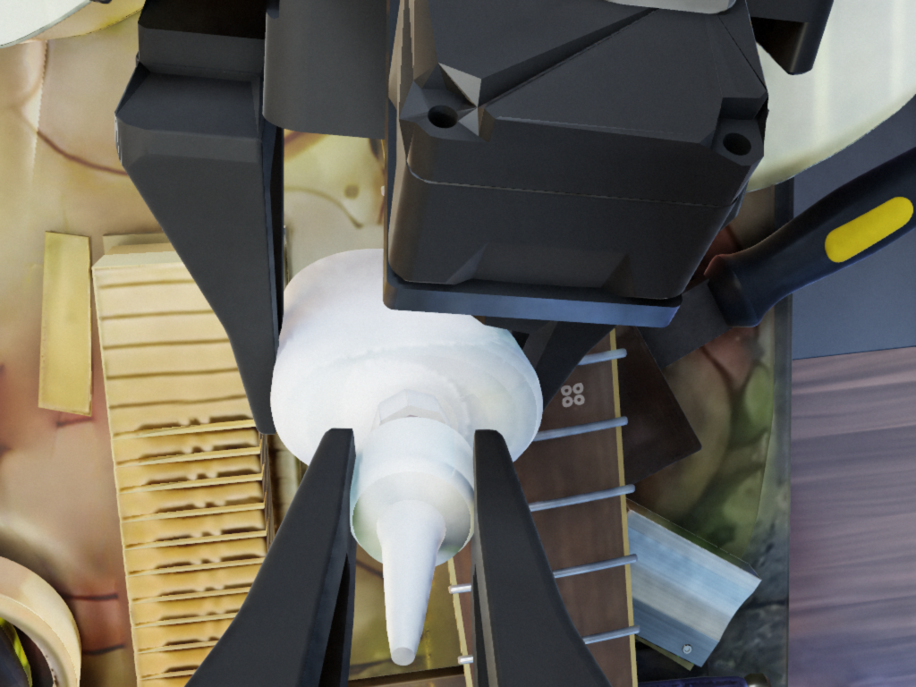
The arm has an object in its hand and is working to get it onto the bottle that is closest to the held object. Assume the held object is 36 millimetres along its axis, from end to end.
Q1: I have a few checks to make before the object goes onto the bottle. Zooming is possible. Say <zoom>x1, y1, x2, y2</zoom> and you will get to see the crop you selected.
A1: <zoom>180, 197, 670, 687</zoom>
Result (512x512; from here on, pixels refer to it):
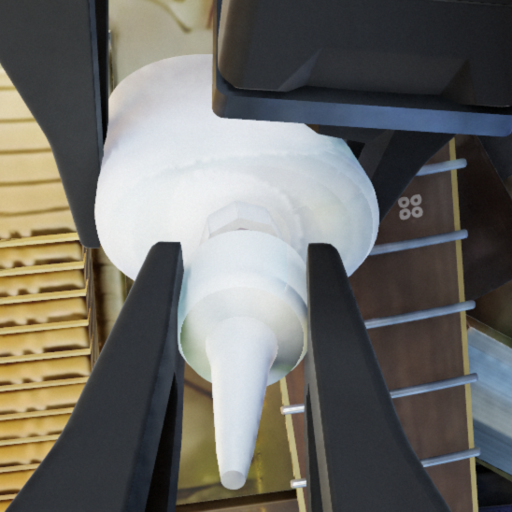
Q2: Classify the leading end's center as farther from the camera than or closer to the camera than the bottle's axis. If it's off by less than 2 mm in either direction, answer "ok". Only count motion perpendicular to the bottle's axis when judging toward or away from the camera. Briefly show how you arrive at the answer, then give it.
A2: Leading end at (245, 287), bottle at (244, 258)
Gap along the axis ≈ 19.6 mm
Pushed straight on, it lands at (234, 234)
Its miss has a component of 25.7 px closer to the camera
Scale that way ≈ 6.56 px/mm
Offset = 25.7 / 6.56 = 3.9 mm
=> Closer
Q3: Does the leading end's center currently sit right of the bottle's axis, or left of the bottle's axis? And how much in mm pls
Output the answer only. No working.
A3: 0.7 mm left
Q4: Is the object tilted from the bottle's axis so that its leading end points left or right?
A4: Right
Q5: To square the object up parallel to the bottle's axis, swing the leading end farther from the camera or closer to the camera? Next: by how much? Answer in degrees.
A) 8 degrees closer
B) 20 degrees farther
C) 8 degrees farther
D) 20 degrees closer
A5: C
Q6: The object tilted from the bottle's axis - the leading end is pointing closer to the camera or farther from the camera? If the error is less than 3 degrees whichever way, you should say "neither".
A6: Closer
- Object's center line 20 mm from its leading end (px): (239, 384)
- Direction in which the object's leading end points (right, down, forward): [0.00, -0.42, 0.91]
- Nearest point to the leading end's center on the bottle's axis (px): (256, 314)
